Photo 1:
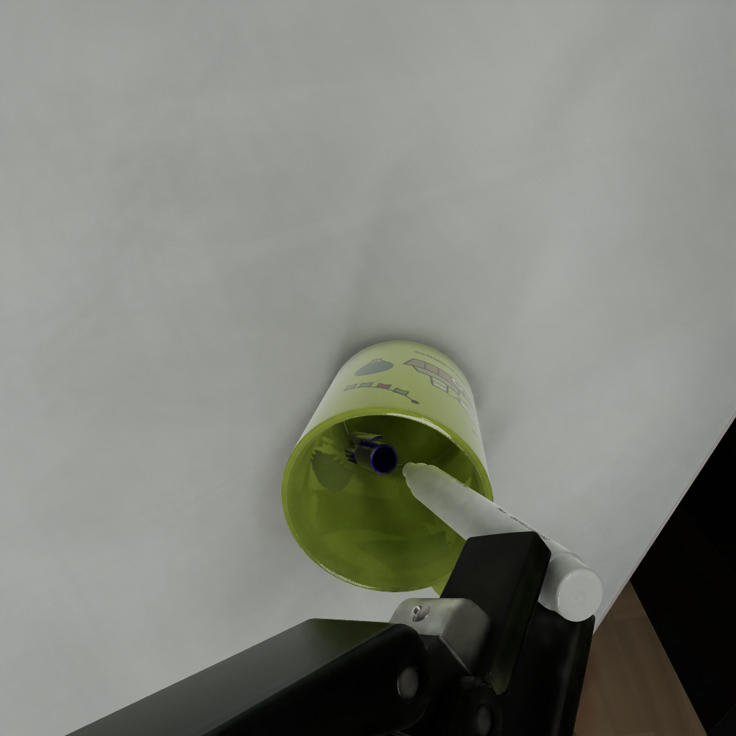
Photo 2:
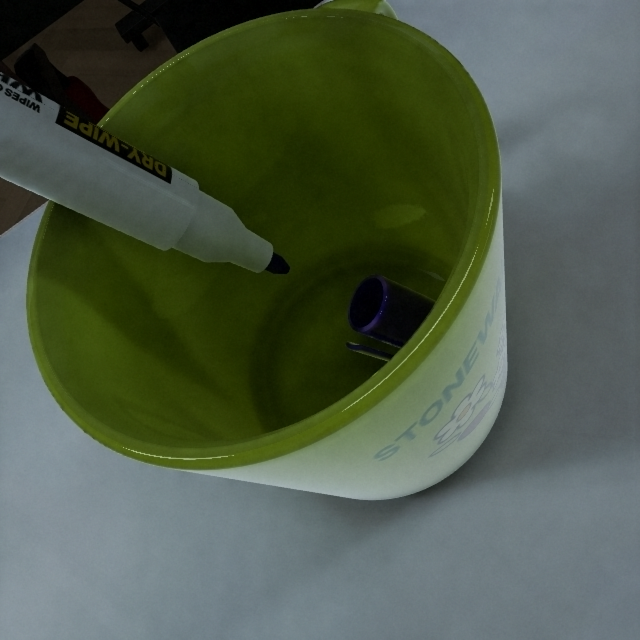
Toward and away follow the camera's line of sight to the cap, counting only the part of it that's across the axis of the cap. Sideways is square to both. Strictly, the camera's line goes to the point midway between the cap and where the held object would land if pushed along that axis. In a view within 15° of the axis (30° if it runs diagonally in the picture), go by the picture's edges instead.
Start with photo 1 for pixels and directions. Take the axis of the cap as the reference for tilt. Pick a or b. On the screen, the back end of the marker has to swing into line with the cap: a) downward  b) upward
b

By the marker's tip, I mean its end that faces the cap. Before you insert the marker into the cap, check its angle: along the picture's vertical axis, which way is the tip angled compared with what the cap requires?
Up

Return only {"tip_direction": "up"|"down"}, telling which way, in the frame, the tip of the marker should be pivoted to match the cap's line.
{"tip_direction": "down"}

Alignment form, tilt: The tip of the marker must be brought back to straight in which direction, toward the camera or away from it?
The tip must be brought back 5° toward the camera.

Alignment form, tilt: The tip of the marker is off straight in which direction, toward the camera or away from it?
The tip is off straight by 5° away from the camera.

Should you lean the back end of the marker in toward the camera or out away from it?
away
